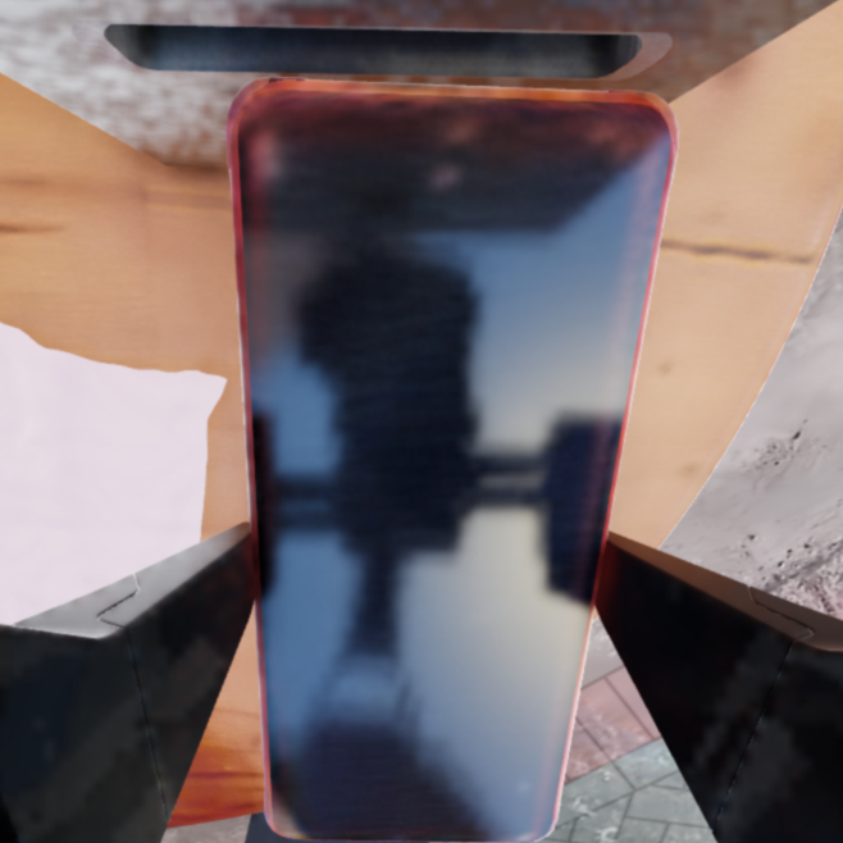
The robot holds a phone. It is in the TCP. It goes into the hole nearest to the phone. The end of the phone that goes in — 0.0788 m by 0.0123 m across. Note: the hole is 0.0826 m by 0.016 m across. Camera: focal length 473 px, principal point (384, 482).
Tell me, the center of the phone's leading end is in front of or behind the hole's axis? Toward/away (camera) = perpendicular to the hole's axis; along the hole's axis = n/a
Behind
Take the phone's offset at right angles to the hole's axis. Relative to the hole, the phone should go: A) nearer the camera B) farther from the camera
A
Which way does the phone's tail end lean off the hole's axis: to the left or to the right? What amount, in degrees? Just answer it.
Left, 1.1°
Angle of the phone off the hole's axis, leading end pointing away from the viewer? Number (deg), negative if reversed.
6.2
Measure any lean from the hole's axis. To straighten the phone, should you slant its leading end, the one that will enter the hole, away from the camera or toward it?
toward
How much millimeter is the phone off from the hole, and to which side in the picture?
13.1 mm to the right
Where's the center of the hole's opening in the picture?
(377, 54)
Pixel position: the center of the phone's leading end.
(455, 91)
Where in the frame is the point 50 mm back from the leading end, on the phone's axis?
(436, 384)
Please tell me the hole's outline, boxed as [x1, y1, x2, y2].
[111, 23, 642, 78]
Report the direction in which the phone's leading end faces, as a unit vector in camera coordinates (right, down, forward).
[0.03, -0.96, -0.29]
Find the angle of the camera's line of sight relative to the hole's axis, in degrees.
70.7°
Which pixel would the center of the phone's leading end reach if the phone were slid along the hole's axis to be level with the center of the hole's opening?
(456, 70)
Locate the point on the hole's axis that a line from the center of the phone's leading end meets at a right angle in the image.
(377, 77)
